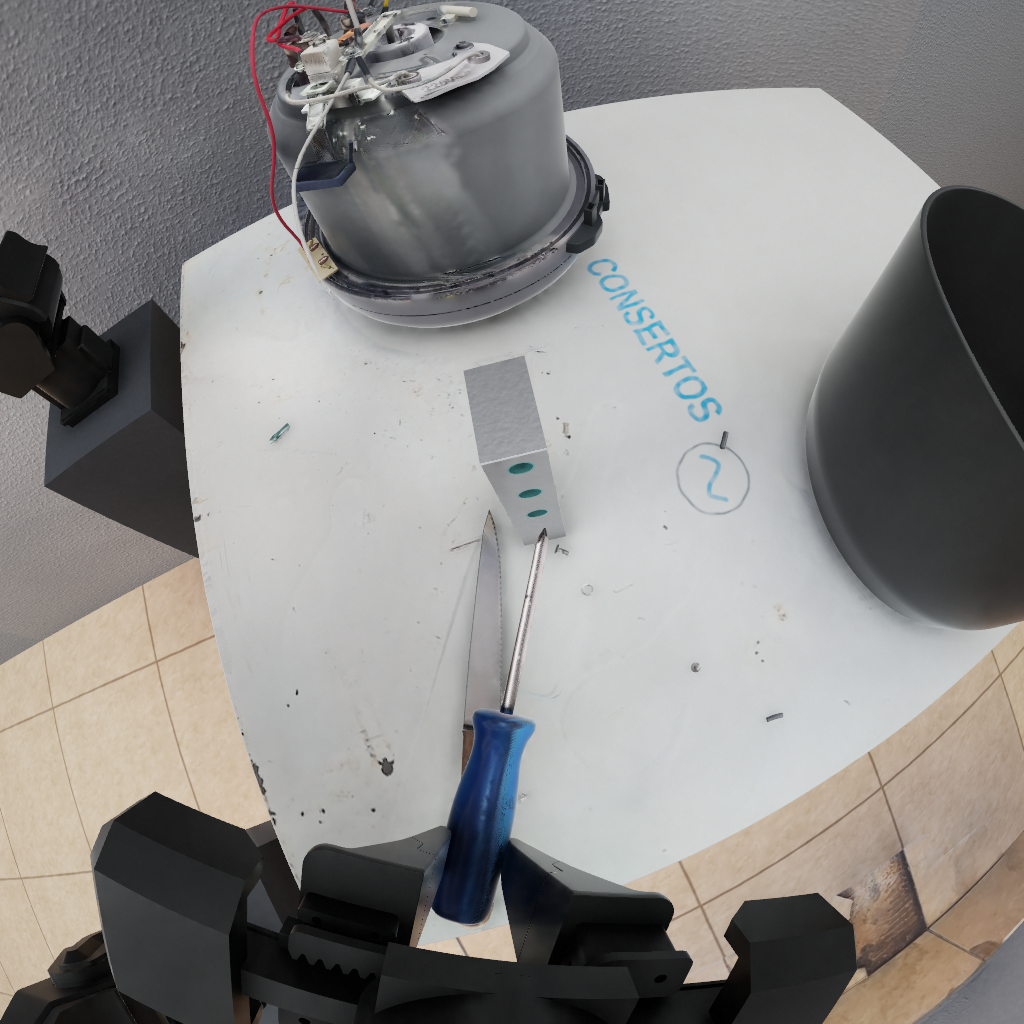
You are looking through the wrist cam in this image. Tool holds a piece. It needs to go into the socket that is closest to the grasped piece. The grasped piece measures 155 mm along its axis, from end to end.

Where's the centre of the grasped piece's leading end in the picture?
(545, 528)

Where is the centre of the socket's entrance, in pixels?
(530, 493)

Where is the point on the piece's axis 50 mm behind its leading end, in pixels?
(517, 659)

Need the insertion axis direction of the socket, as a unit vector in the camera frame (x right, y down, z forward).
[-0.18, -0.93, 0.33]

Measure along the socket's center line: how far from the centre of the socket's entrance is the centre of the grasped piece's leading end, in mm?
14.8 mm

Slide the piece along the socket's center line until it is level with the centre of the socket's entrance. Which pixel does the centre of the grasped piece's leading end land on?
(537, 492)

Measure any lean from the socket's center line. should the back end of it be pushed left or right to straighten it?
right

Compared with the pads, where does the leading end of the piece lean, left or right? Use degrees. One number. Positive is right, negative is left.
+0.7

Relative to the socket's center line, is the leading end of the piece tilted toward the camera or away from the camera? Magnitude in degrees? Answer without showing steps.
Toward, 0.9 degrees

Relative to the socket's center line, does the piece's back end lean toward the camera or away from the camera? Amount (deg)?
Away, 0.9 degrees
